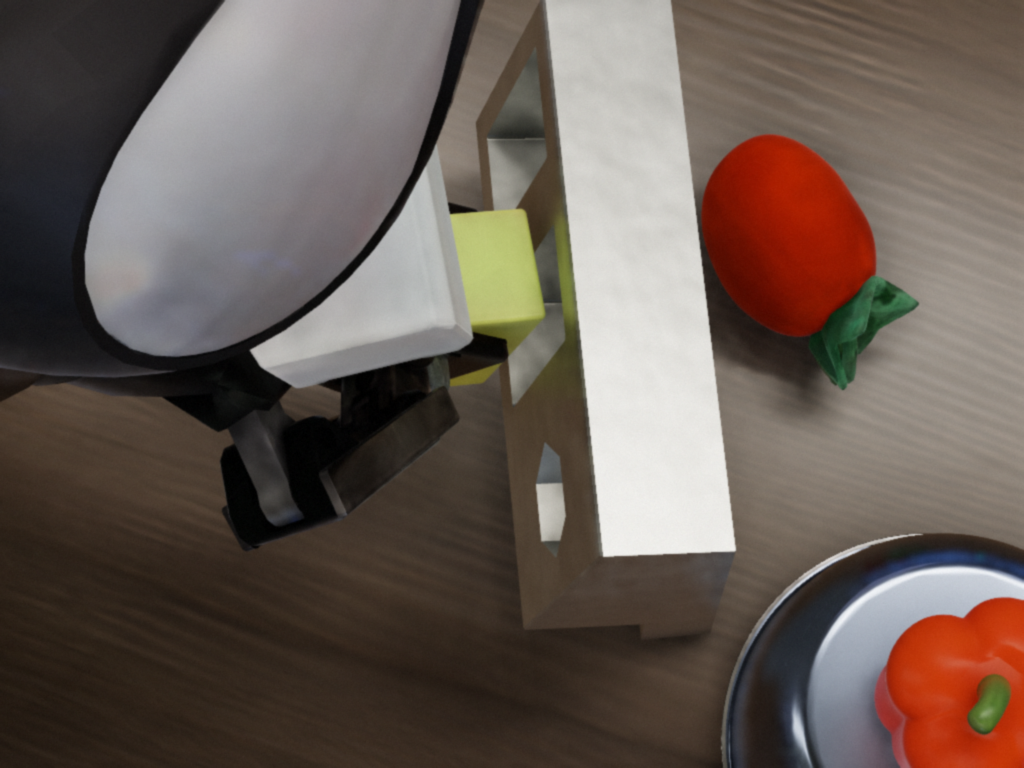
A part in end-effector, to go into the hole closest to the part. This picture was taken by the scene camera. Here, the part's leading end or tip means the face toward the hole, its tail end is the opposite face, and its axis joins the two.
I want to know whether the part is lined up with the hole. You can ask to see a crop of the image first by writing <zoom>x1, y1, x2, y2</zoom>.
<zoom>280, 150, 680, 550</zoom>
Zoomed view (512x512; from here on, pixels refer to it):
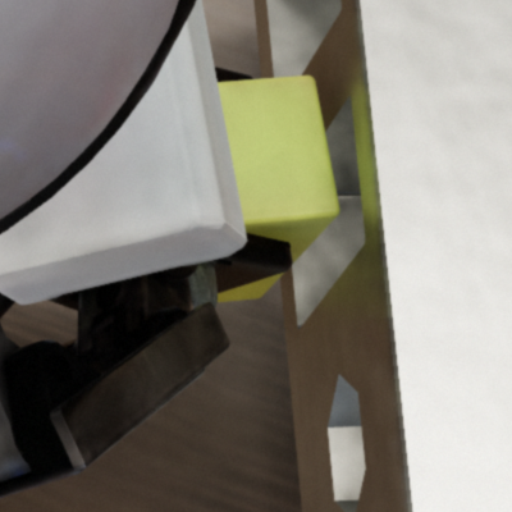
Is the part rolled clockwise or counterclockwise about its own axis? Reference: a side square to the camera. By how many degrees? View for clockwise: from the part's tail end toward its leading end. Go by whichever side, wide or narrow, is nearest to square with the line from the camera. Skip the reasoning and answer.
Counterclockwise, 16.3 degrees
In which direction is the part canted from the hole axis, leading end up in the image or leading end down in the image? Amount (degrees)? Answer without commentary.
Up, 4.4 degrees
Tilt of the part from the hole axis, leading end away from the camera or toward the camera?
Away
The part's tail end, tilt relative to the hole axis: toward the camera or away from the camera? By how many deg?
Toward, 4.4 degrees
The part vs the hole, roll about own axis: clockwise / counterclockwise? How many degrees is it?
Clockwise, 1.1 degrees
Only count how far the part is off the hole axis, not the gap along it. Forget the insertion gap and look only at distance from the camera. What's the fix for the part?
Move it toward the camera.
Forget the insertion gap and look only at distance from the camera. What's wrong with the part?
Too far from the camera.
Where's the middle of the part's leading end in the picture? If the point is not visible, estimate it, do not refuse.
(289,190)
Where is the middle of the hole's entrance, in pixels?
(323,216)
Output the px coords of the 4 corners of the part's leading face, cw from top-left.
(315,73), (342,215), (264,299), (239,167)
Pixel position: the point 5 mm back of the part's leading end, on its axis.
(265,192)
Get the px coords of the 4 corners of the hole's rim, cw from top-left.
(350,93), (365,242), (298,331), (284,193)
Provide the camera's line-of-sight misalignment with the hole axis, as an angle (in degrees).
76.0 degrees
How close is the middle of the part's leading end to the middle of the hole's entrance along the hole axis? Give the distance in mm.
5.3 mm
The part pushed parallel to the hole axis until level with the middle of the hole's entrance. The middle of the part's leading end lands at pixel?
(313,189)
